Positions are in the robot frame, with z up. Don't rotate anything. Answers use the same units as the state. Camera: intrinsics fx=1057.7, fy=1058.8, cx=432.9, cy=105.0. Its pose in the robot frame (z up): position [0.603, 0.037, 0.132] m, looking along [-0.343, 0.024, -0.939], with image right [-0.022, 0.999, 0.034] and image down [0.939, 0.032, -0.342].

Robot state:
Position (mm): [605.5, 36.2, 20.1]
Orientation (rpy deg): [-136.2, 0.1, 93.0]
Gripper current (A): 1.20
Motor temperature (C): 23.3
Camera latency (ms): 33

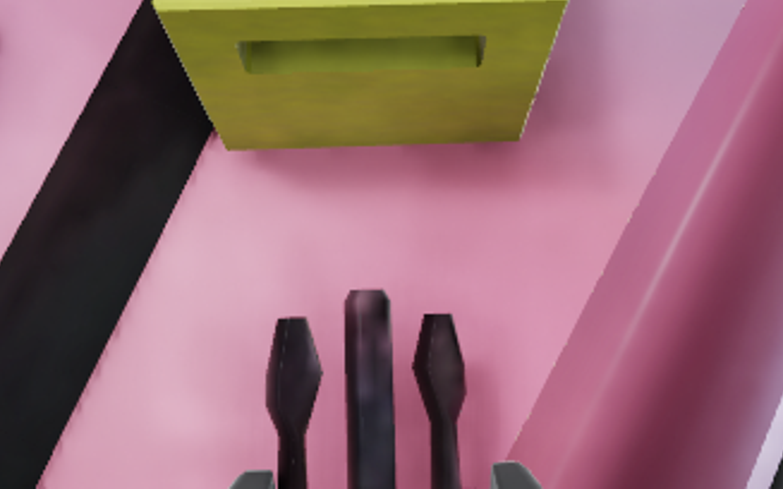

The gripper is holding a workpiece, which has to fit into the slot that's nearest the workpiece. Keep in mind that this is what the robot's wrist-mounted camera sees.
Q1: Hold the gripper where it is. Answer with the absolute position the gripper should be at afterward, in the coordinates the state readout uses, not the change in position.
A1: [605.5, 36.2, 20.1]

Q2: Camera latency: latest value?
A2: 33 ms

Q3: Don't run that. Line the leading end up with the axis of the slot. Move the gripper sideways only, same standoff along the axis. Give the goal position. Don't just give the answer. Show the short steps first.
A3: Now at [605.5, 36.2, 20.1]
Move by [0.0, 0.3, 7.7]
x: 605.5 + 0.0 = 605.5
y: 36.2 + 0.3 = 36.5
z: 20.1 + 7.7 = 27.8
So: [605.5, 36.5, 27.8]
